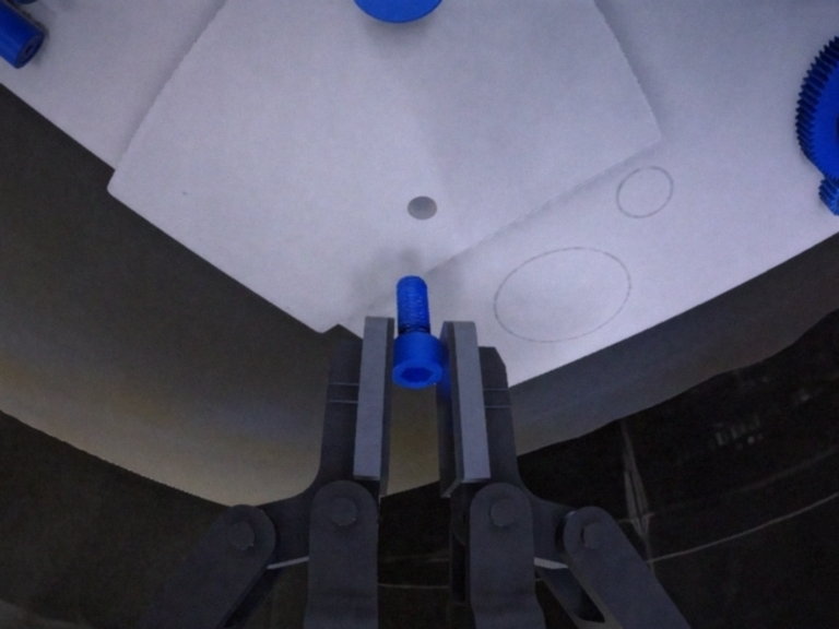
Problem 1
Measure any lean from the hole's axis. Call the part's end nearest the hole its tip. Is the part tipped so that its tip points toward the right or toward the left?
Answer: Its tip points toward the left.
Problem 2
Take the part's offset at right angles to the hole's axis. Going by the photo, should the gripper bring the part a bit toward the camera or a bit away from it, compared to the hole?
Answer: A bit toward the camera, 5.8 mm.
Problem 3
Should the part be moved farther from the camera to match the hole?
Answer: No
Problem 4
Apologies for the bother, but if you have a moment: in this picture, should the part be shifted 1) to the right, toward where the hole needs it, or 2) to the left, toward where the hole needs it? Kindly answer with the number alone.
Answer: 1
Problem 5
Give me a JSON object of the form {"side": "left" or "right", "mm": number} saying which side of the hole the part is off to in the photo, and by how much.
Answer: {"side": "left", "mm": 2.8}
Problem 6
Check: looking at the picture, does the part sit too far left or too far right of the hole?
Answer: Too far left
